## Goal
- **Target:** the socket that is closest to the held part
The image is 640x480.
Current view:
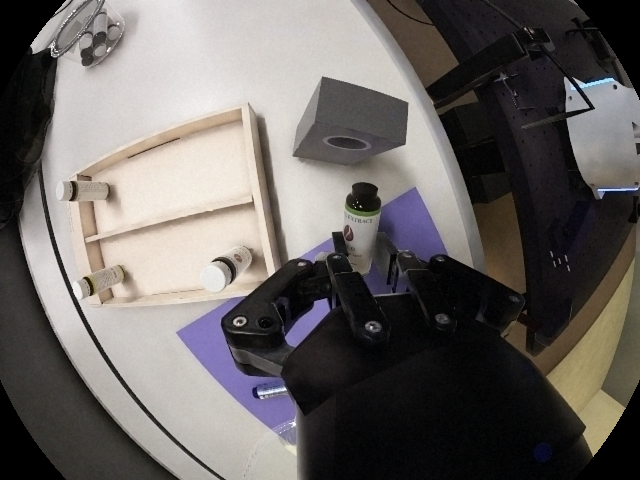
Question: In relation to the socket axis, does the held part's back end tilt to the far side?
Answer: yes
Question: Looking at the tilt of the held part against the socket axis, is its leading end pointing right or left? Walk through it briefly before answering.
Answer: Leading end at x=365, y=187
50 mm back along its center line: x=357, y=250
If it were straight, that would be at x=352, y=267
The difference has a component of 3.7 px right
At about 1.47 px/mm, that's 3.7 / 1.47 = 2.5 mm
Its back end leans asin(2.5 / 50) = 3° that way, so its leading end points left
Answer: left
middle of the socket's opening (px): x=346, y=143
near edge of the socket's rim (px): x=346, y=137
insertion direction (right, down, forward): [0.14, -0.98, -0.14]
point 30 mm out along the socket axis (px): x=341, y=187
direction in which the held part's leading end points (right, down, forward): [0.00, -0.78, -0.62]
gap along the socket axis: 28.9 mm
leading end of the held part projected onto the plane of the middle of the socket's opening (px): x=370, y=142
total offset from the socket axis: 17.9 mm
